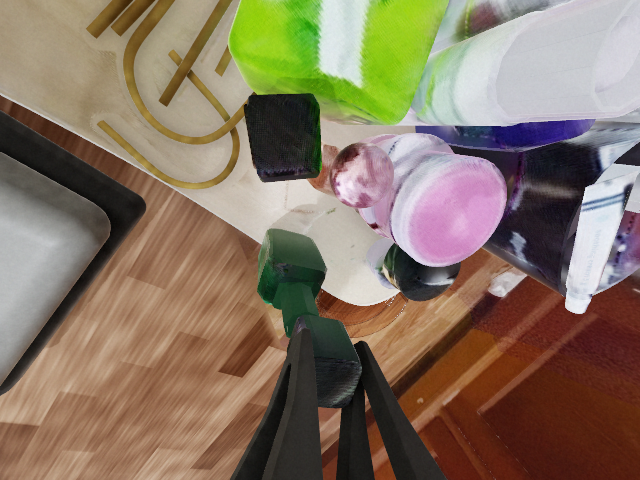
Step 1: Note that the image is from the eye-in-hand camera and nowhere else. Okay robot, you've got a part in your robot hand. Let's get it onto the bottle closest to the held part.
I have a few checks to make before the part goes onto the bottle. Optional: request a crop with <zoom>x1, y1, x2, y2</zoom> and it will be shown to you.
<zoom>240, 290, 380, 430</zoom>
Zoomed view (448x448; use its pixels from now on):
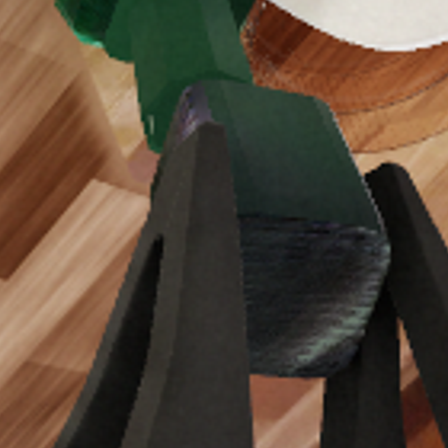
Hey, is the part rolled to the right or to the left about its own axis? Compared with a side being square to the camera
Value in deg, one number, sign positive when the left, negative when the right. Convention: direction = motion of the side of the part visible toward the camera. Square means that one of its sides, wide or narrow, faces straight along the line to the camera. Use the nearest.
-31
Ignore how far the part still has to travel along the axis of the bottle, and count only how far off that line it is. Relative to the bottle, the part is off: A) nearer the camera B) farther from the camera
B
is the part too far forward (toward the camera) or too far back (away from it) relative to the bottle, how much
too far back, 3 mm
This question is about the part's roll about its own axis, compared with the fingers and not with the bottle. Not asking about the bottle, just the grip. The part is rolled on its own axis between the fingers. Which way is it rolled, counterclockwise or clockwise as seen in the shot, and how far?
Counterclockwise, 5°
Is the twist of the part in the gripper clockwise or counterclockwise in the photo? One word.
counterclockwise
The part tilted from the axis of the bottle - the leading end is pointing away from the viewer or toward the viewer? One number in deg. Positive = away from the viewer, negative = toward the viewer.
13
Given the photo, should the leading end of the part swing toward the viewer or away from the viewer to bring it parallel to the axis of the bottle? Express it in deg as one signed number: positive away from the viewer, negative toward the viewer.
-13
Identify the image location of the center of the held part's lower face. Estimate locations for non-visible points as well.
(243, 157)
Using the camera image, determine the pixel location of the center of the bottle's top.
(202, 118)
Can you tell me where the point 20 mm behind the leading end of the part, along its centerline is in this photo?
(266, 237)
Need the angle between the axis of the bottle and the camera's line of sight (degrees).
47°
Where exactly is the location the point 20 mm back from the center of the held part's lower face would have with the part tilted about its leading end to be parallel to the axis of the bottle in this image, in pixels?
(270, 258)
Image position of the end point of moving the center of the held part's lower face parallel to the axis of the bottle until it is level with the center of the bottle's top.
(232, 119)
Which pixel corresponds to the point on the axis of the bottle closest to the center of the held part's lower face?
(210, 157)
